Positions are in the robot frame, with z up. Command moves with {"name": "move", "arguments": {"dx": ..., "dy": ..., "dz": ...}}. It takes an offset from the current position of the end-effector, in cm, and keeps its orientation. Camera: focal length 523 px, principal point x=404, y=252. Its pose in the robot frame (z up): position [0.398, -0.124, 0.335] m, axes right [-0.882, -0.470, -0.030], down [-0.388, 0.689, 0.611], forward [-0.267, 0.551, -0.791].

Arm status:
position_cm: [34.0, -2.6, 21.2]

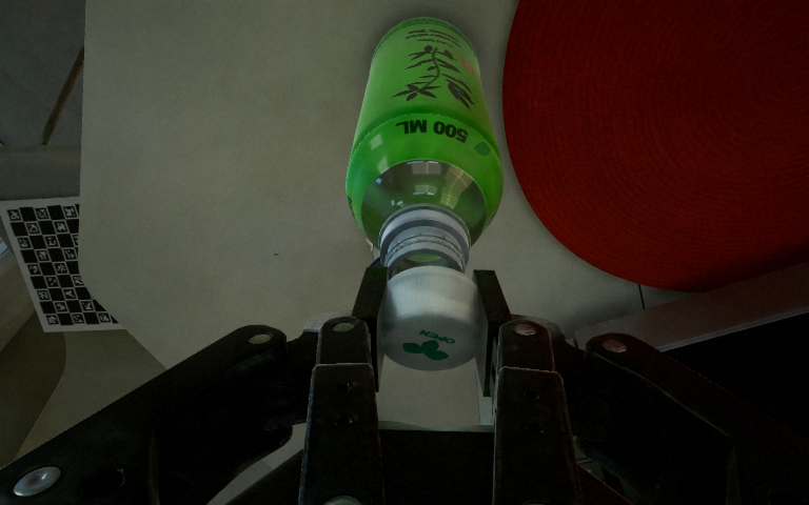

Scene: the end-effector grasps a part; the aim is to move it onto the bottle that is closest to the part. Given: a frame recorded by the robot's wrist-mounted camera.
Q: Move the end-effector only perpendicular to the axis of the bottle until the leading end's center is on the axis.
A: {"name": "move", "arguments": {"dx": 0.0, "dy": 0.4, "dz": 0.0}}
